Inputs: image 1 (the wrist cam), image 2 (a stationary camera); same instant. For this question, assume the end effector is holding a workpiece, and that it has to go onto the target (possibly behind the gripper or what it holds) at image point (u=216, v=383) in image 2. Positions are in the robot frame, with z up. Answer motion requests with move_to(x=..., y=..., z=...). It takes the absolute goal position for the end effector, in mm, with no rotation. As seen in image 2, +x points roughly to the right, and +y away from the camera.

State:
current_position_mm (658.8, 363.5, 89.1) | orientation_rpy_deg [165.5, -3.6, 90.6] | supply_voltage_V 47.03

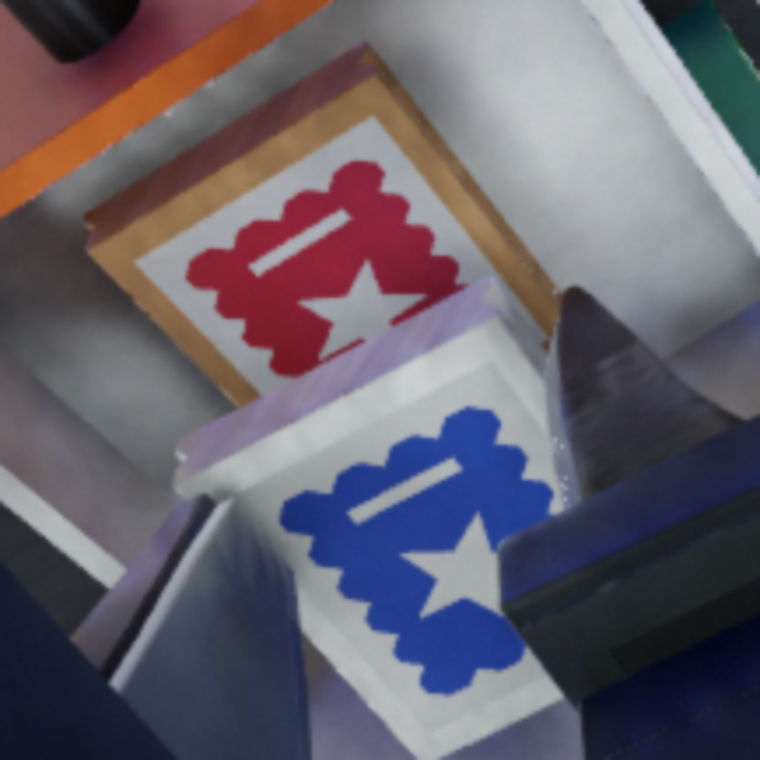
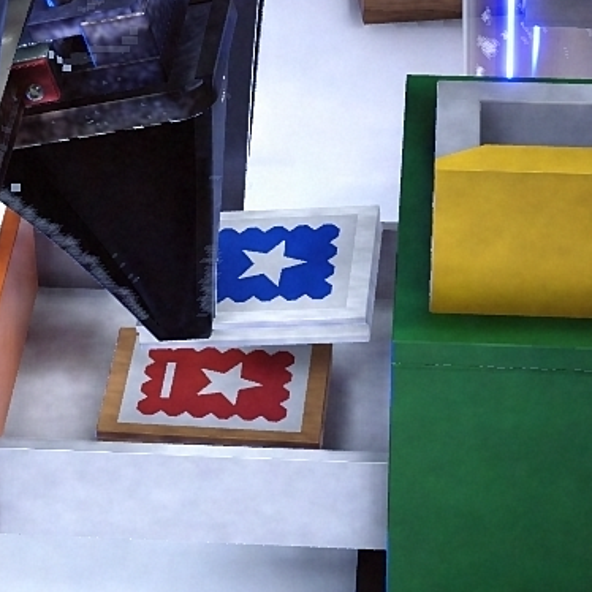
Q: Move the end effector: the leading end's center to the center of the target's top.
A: move_to(x=649.6, y=362.3, z=67.0)

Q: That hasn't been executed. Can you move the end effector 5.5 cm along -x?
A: move_to(x=603.8, y=363.5, z=89.1)

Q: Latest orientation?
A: [165.5, -3.6, 90.6]
